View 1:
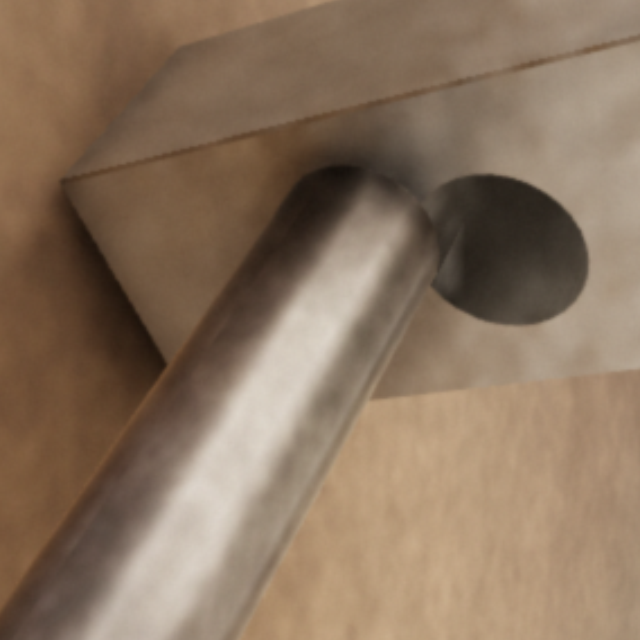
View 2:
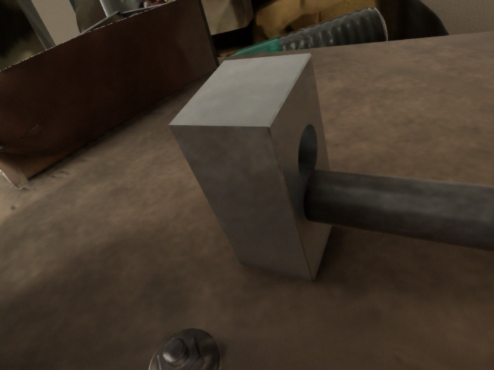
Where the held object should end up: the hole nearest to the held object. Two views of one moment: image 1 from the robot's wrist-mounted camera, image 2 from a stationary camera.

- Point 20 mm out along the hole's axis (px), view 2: [365, 156]
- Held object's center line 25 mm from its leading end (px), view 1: [282, 363]
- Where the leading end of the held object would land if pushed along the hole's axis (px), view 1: [363, 231]
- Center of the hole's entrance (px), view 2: [308, 153]
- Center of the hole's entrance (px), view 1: [498, 252]
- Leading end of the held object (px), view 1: [361, 235]
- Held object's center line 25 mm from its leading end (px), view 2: [382, 204]

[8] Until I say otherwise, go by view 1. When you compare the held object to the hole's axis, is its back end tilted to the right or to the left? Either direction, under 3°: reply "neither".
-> neither
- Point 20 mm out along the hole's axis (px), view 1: [448, 361]
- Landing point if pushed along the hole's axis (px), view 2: [310, 194]
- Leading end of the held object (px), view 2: [312, 194]

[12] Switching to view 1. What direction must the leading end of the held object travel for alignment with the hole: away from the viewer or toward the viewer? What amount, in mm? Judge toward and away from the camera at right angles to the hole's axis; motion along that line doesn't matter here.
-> 6 mm toward
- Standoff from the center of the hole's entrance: 1 mm

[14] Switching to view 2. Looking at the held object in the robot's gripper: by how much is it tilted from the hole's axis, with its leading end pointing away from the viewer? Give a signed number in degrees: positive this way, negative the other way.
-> 1

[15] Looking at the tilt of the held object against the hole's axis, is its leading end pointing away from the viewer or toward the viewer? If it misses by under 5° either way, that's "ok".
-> ok
